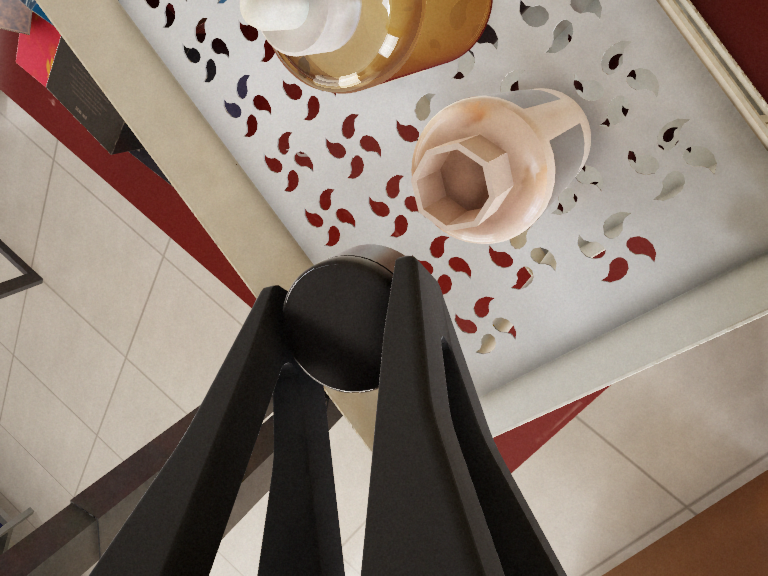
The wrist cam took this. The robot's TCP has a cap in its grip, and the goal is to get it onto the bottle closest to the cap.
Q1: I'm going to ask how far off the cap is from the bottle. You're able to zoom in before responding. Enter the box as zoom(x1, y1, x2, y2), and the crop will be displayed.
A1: zoom(220, 10, 580, 370)
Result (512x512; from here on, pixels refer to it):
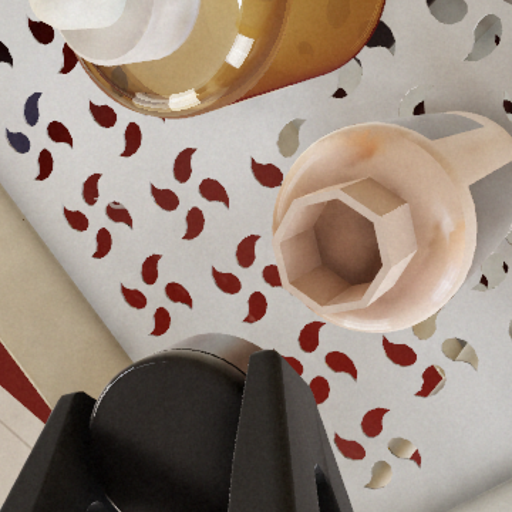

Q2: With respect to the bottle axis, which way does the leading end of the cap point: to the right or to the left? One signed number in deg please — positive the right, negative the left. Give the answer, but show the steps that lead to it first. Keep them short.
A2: Leading end at [219, 418]
10 mm back along its center line: [195, 437]
If it were straight, that would be at [186, 444]
The difference has a component of 8.3 px to the right
At about 6.34 px/mm, that's 8.3 / 6.34 = 1.3 mm
Its rear end leans asin(1.3 / 10) = 7° that way, so its leading end points to the left
=> -7

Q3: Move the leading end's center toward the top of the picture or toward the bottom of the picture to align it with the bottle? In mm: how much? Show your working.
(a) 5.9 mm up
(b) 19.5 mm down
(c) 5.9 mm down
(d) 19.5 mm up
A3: Leading end at [219, 418], bottle at [329, 254]
Gap along the axis ≈ 30.0 mm
Pushed straight on, it lands at [294, 357]
Its miss has a component of 106.9 px toward the bottom of the picture
Scale that way ≈ 5.49 px/mm
Offset = 106.9 / 5.49 = 19.5 mm
=> d

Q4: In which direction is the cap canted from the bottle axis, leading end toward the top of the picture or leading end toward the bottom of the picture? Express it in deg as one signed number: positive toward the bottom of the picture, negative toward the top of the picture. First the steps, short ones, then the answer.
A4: Leading end at [219, 418]
10 mm back along its center line: [195, 437]
If it were straight, that would be at [186, 444]
The difference has a component of 8.4 px toward the top of the picture
At about 6.36 px/mm, that's 8.4 / 6.36 = 1.3 mm
Its rear end leans asin(1.3 / 10) = 7° that way, so its leading end points toward the bottom of the picture
=> 7
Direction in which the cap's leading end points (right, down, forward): [0.32, -0.24, 0.92]
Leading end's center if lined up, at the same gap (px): [254, 299]
